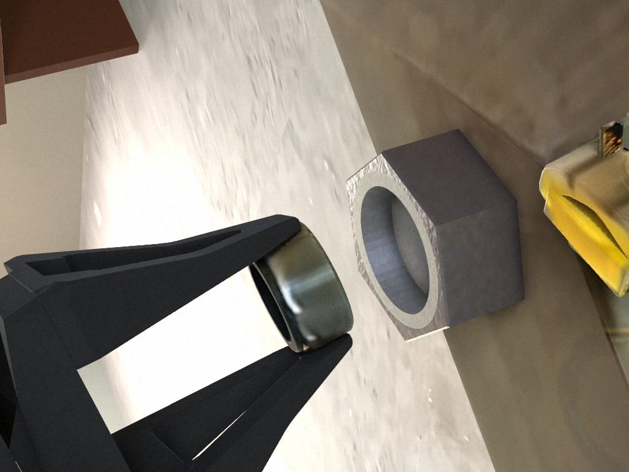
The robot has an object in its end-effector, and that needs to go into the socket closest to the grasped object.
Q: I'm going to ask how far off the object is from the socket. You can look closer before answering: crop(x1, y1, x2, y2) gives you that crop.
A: crop(230, 140, 460, 370)
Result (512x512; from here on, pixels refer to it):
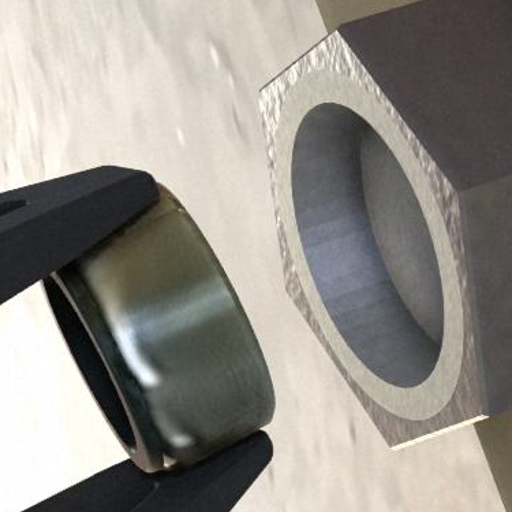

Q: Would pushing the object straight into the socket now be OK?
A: Not yet. Swing the object's back end 9° toward the top of the picture and 11° nearer to the camera, pivoting on its leading end. Move the object 11 mm nearer to the camera. Then push it straight in.

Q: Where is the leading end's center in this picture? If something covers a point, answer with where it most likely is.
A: (212, 298)

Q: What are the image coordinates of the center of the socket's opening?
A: (364, 246)

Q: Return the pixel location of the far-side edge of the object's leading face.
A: (188, 302)

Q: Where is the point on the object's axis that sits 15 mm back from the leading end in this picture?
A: (109, 351)

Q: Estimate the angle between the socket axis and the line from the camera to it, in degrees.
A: 65°

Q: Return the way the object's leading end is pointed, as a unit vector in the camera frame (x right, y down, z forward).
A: [0.88, -0.44, 0.18]

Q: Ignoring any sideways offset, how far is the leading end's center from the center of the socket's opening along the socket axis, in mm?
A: 18 mm

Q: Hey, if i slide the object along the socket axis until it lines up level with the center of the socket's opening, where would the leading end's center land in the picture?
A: (331, 258)

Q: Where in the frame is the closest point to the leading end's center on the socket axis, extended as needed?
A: (241, 287)

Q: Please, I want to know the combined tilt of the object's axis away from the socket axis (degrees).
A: 14°
